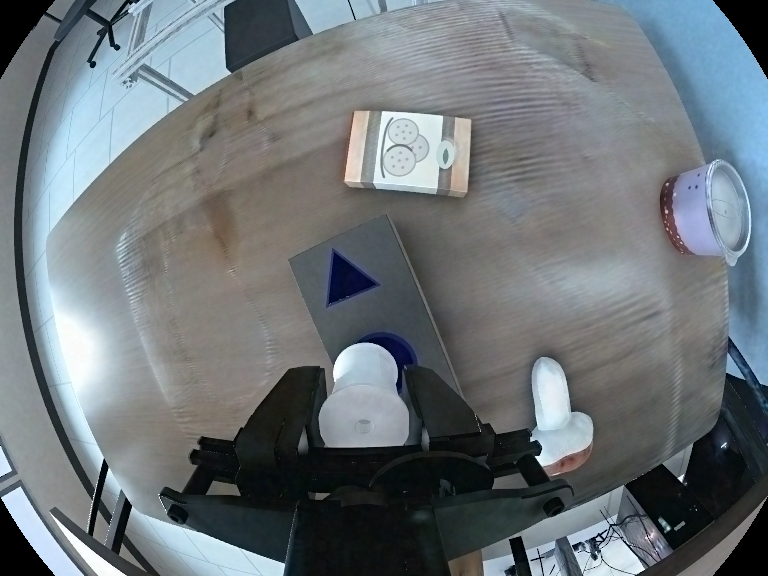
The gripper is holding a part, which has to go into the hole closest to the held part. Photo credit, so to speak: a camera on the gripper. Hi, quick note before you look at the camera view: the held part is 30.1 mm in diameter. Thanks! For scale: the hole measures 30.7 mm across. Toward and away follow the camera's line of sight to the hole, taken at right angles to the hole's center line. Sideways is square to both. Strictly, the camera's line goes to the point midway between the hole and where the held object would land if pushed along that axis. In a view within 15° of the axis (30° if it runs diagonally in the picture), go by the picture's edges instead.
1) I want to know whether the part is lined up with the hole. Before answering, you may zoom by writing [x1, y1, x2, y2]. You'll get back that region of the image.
[310, 270, 480, 440]
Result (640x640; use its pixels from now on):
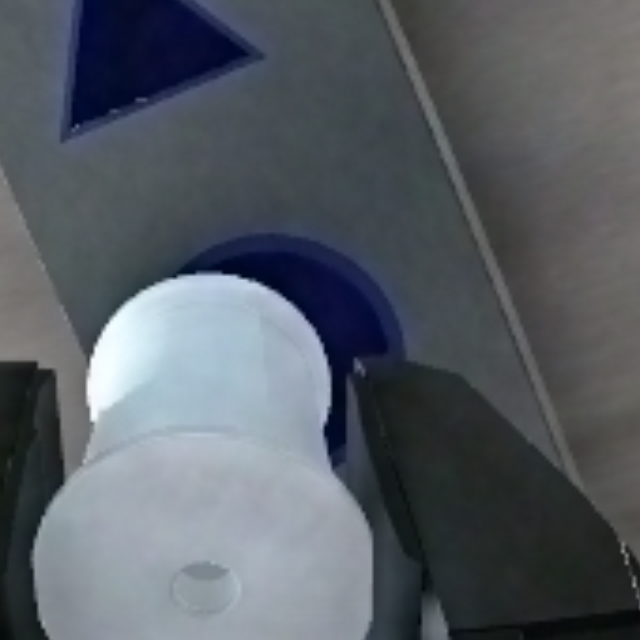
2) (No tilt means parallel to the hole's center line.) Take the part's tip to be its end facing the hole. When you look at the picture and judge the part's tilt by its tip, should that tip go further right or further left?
The tip should go further right.
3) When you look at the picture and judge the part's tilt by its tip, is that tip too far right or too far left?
The tip is too far left.
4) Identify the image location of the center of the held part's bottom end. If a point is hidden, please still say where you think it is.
(209, 387)
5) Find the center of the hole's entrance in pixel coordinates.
(273, 360)
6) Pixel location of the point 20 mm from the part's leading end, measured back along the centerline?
(207, 453)
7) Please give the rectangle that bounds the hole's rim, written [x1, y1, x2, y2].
[162, 251, 387, 462]
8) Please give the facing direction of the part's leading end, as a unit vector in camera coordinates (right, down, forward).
[-0.05, -0.09, 0.99]
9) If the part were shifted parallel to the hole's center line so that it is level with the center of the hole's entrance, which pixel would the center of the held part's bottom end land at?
(225, 356)
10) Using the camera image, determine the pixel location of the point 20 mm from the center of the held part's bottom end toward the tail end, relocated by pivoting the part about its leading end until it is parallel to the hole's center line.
(176, 451)
